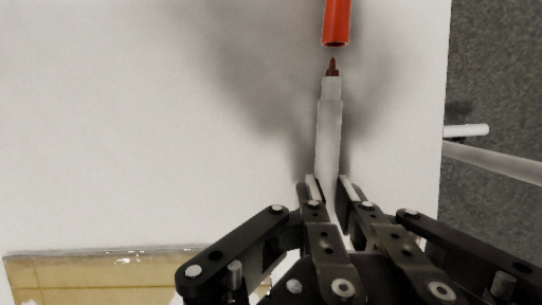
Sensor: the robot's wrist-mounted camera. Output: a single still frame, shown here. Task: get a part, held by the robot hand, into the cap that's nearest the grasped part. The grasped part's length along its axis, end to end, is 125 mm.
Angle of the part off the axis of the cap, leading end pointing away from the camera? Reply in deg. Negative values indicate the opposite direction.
1

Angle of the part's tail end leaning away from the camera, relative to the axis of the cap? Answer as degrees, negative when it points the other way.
-1

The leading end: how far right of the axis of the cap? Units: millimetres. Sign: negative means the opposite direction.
0

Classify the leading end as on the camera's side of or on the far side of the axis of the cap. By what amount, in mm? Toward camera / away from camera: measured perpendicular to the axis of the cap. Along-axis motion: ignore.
Unclear from this view: probably between 5 mm to the camera's side and 7 mm to the far side. I'd look again from closer, or from another side.

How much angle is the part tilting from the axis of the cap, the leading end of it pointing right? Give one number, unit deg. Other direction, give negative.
-1

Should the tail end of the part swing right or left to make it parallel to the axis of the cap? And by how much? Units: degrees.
1 deg left
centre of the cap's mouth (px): (334, 44)
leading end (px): (333, 56)
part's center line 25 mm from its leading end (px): (330, 98)
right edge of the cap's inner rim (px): (344, 44)
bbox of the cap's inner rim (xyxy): [324, 42, 344, 46]
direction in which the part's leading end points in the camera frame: [0.02, -0.99, -0.17]
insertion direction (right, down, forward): [0.04, -0.98, -0.20]
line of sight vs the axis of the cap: 78 deg
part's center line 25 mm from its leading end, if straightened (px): (329, 98)
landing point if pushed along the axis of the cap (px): (334, 44)
